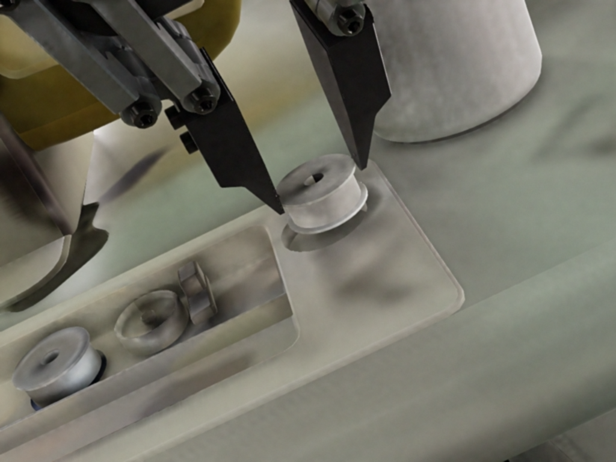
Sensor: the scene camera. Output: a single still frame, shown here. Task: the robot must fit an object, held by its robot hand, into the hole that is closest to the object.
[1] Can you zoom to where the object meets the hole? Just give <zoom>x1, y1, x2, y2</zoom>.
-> <zoom>230, 140, 410, 320</zoom>
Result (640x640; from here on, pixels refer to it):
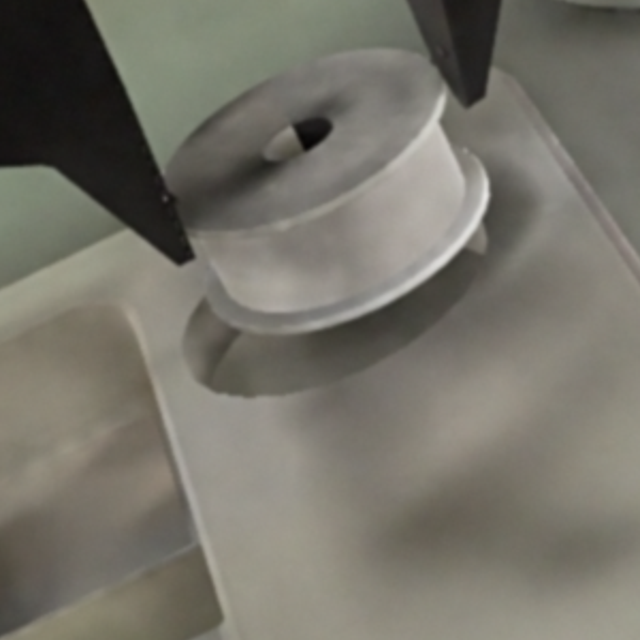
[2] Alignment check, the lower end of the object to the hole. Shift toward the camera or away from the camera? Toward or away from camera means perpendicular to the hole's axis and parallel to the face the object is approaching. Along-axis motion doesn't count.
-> toward
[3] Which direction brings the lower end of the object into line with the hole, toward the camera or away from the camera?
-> toward
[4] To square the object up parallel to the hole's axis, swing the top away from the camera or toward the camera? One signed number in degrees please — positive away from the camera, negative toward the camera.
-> 0.4
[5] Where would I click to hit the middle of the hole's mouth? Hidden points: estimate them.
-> (331, 291)
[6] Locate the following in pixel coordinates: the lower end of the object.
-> (347, 240)
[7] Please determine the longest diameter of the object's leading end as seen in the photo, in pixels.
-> 304
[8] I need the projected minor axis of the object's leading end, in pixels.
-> 144
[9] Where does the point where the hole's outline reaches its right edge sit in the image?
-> (482, 218)
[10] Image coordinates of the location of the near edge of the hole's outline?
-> (367, 368)
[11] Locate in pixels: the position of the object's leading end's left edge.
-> (211, 307)
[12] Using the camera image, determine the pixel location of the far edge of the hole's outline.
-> (299, 222)
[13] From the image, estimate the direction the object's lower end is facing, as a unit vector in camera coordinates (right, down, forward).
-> [0.40, 0.78, 0.49]
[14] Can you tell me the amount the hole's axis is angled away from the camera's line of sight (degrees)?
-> 61.2
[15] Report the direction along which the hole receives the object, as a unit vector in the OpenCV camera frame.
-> [0.39, 0.78, 0.48]
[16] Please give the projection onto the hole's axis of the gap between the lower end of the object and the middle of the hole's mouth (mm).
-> 2
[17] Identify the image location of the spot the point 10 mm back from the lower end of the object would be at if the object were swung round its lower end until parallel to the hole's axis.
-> (301, 143)
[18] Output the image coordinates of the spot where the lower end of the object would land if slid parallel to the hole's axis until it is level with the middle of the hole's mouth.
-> (355, 257)
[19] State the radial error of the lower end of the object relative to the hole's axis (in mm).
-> 5
